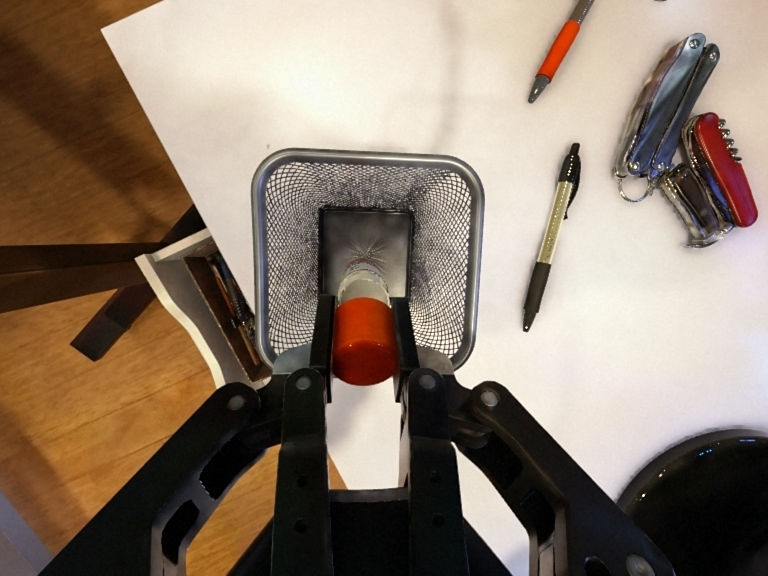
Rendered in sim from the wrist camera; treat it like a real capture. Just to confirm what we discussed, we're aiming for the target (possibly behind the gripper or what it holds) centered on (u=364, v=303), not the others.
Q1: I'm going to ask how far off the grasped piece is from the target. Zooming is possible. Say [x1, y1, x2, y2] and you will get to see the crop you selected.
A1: [300, 260, 450, 410]
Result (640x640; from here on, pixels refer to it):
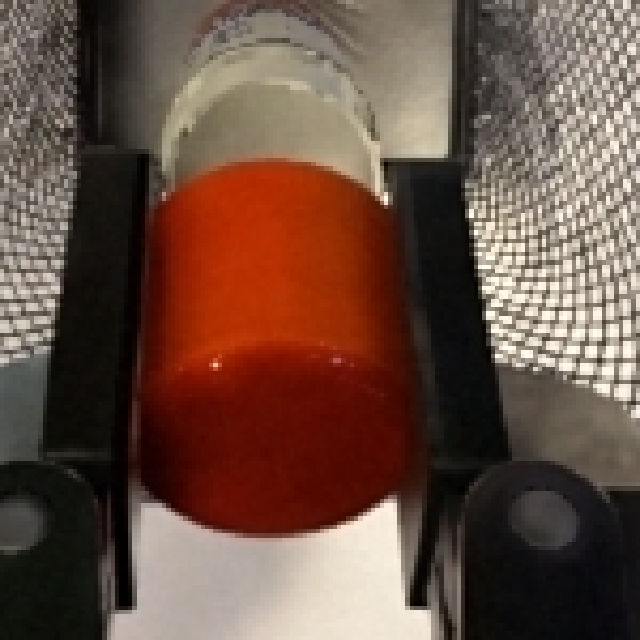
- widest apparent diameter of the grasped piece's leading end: 268 px
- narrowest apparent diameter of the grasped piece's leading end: 194 px
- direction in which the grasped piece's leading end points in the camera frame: [-0.06, -0.62, 0.78]
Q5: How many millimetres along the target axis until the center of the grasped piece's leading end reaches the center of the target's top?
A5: Unclear when looking along the axis: about 1 to 18 mm. A side view would settle it.
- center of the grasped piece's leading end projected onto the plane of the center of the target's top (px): (270, 233)
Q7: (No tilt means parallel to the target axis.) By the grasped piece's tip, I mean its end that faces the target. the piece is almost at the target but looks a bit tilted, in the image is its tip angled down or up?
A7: its tip is angled up.
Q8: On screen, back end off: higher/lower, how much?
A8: Lower, 29°
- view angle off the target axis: 12 degrees
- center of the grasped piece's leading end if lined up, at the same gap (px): (275, 209)
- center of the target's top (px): (274, 186)
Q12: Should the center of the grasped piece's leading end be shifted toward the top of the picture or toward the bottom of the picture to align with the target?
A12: up
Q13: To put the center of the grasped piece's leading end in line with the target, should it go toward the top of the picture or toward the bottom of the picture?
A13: up
